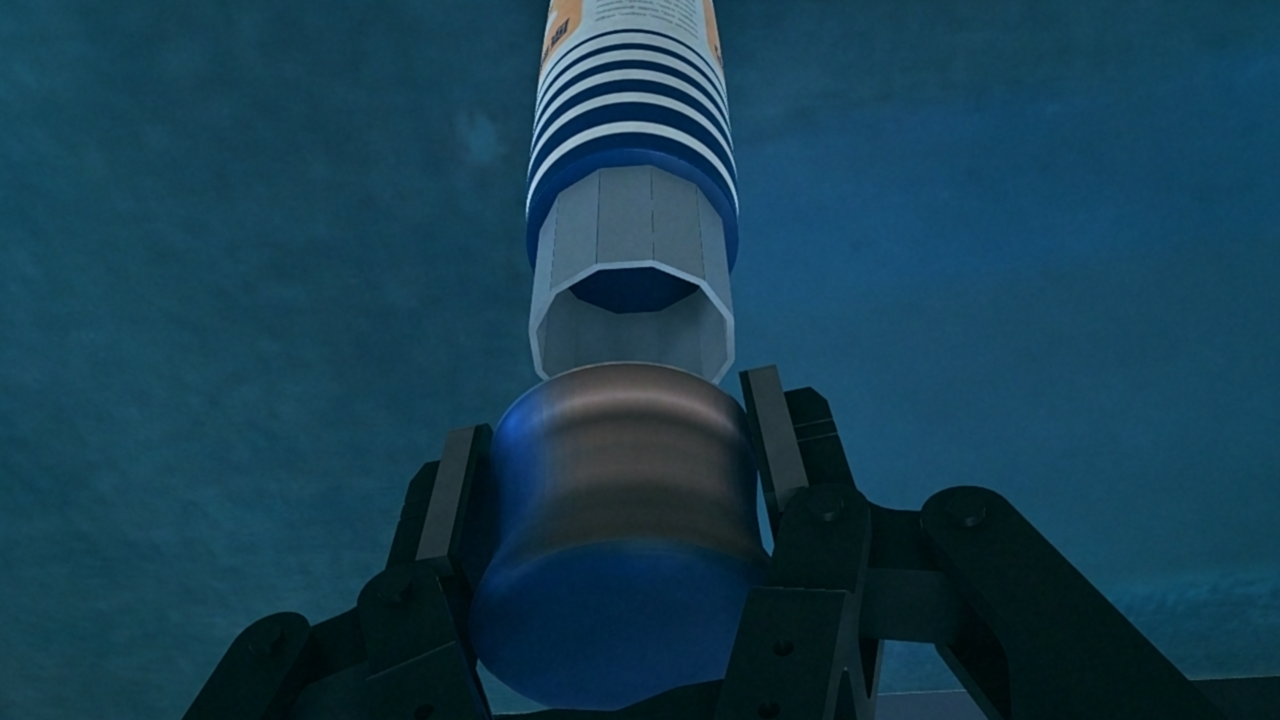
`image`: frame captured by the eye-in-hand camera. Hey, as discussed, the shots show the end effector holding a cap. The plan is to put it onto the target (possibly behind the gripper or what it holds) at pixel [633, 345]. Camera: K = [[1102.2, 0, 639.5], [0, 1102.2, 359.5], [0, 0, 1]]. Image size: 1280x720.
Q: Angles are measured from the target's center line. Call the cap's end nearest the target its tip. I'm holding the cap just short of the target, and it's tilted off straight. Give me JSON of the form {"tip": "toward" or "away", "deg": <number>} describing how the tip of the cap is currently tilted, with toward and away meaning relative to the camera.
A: {"tip": "toward", "deg": 4}
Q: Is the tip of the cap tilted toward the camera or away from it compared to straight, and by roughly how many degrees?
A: Toward the camera, 4°
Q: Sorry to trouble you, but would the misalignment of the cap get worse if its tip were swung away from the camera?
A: No
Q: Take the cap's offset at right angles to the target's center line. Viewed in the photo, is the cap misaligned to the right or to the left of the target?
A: Left
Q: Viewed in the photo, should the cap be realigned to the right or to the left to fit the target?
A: Right
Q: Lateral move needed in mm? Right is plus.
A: 1.7 mm
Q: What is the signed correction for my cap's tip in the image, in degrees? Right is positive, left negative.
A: 2°
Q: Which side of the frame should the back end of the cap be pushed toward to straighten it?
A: Left
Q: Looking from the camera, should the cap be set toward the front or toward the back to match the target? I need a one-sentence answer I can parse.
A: It should be set toward the front.
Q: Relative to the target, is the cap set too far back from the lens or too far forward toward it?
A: Too far back from the lens, 3.1 mm.
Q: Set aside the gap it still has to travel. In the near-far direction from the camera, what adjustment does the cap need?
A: Move it nearer the camera.
